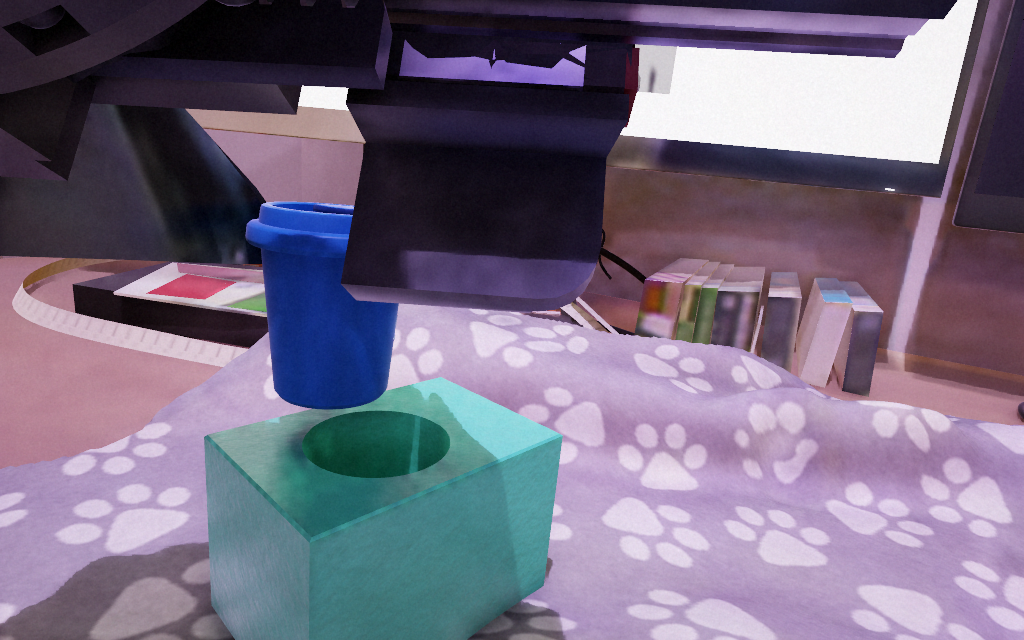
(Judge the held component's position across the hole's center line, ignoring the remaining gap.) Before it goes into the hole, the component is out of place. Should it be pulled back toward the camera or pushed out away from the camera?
Pulled back

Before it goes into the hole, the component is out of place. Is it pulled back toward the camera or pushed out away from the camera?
Pushed out

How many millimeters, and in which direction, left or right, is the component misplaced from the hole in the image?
11.2 mm, left
